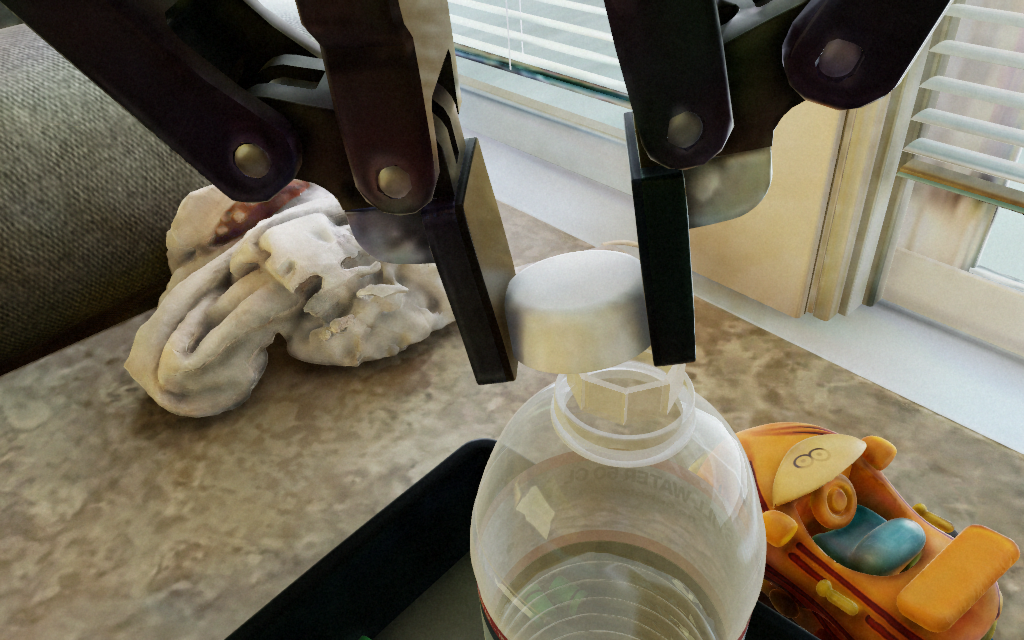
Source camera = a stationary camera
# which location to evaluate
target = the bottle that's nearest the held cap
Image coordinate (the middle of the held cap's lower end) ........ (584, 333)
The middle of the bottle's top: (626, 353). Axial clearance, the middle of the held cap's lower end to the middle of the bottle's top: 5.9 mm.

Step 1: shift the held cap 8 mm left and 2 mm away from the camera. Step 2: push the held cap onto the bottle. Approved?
No. That move goes the wrong way. Tilt the held cap's back end 10 deg right and 9 deg towards the camera, pivoting on its leading end. Move the held cap 8 mm right and 2 mm away from the camera. Then guide it straight on.

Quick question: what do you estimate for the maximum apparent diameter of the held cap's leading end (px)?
152 px

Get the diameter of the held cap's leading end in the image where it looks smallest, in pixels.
73 px

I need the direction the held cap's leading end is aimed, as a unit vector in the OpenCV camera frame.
[0.19, 0.87, 0.45]

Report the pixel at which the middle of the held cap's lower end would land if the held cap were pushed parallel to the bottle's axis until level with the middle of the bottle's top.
(583, 358)

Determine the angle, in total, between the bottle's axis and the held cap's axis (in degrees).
13 deg
